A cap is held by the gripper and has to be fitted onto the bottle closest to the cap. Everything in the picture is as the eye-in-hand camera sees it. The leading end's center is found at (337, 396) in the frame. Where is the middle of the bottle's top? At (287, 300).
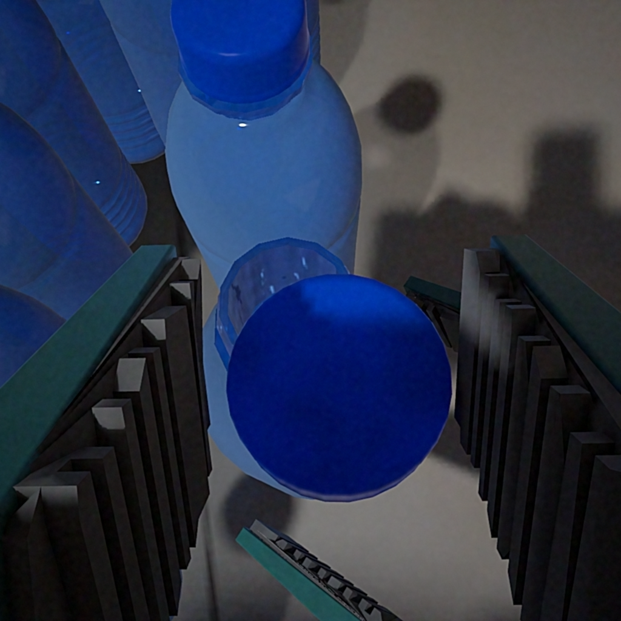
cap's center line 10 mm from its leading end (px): (338, 382)
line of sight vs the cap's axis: 10.2 degrees
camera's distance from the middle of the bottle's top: 11.2 cm
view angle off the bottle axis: 19.0 degrees
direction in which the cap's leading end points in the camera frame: [0.04, 0.31, 0.95]
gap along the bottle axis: 15 mm
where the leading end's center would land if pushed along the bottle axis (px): (337, 412)

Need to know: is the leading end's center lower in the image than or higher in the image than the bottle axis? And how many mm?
20 mm lower

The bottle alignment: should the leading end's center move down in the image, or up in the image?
up

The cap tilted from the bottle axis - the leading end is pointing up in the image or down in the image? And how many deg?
0.1 degrees down

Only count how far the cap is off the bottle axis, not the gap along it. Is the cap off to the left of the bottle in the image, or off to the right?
It's off to the right.

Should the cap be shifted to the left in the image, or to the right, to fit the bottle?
It should be shifted to the left.

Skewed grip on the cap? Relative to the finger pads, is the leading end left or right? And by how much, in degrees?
0.3 degrees right
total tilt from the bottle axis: 0.3 degrees
